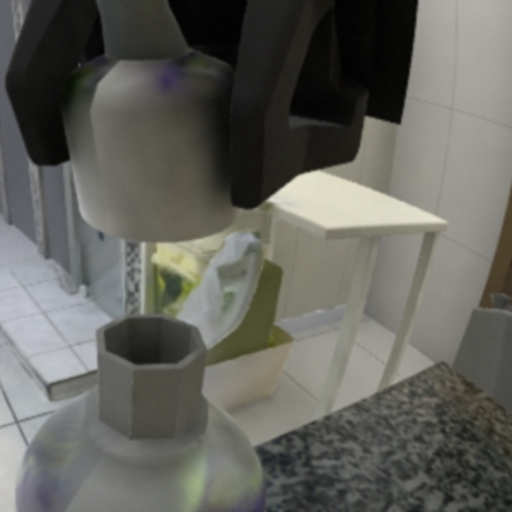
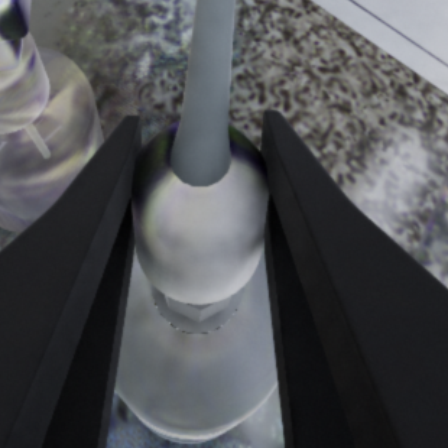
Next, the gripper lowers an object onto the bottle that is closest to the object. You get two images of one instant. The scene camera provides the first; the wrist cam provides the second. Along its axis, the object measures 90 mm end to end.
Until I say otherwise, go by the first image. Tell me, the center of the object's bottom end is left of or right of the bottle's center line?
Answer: Right

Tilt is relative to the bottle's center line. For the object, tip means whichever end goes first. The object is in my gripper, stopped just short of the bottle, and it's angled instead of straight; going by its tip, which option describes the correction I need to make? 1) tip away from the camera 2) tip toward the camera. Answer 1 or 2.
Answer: 2

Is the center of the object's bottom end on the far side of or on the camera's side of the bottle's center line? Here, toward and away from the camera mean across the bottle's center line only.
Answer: Far side

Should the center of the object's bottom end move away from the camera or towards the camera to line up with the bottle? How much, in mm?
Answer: Towards, 1.4 mm

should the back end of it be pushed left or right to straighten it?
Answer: right

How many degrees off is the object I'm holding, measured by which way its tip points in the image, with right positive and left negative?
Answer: 3°
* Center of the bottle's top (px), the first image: [150, 339]
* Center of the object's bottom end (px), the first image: [160, 199]
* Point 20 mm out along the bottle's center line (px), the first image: [153, 227]
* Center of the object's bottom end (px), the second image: [198, 233]
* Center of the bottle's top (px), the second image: [199, 256]
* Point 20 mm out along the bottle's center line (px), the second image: [202, 230]
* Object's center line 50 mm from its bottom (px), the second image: [203, 45]
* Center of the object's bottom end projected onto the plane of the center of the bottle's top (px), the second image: [196, 265]
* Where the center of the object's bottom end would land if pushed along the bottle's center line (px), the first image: [157, 335]
